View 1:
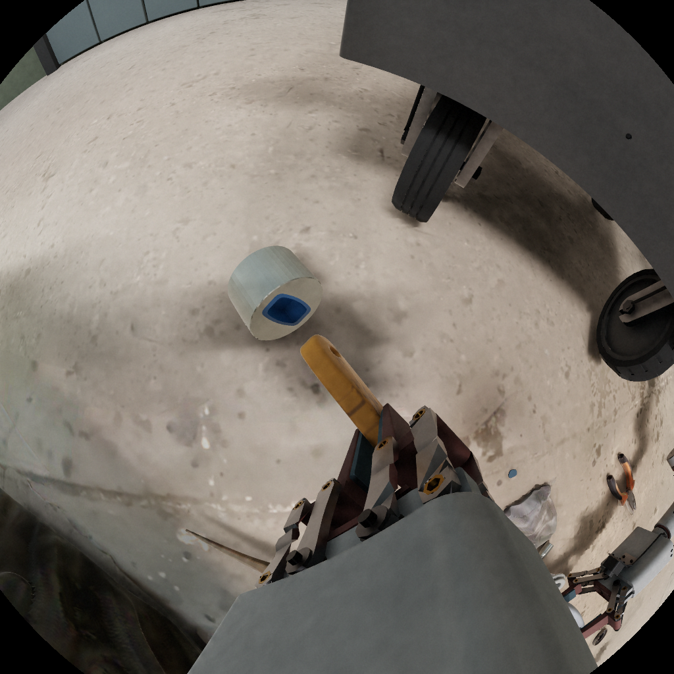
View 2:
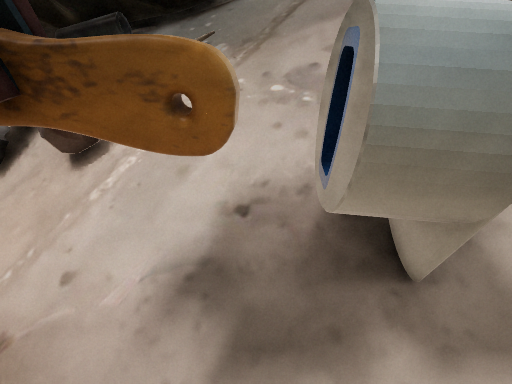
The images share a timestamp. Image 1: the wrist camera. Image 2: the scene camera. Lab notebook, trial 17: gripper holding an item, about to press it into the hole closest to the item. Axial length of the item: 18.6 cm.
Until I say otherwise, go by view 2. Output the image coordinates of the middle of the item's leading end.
[237, 107]

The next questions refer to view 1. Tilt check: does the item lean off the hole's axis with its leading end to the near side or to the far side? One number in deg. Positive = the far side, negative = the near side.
+3

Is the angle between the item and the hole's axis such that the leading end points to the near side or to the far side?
Far side

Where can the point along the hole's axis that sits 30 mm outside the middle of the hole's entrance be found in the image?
[310, 340]

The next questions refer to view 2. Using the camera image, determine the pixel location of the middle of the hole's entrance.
[334, 115]

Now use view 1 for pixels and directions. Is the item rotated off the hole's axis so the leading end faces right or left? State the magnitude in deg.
0°

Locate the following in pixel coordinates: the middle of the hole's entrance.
[288, 311]

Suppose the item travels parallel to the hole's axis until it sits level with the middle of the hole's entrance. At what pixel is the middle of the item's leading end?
[288, 311]

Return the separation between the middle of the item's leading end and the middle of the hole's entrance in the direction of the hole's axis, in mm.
32.1 mm

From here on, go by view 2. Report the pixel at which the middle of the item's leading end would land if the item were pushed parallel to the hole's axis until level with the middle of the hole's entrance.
[334, 114]

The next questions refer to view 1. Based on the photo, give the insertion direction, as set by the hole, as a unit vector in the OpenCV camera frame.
[-0.60, -0.71, 0.37]

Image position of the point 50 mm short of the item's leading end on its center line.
[356, 398]

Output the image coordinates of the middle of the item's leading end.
[312, 342]

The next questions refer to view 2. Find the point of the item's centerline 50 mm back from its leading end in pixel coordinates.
[88, 89]

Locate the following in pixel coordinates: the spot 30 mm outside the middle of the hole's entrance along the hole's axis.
[243, 108]

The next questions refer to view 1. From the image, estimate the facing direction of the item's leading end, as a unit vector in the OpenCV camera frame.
[-0.58, -0.70, 0.42]
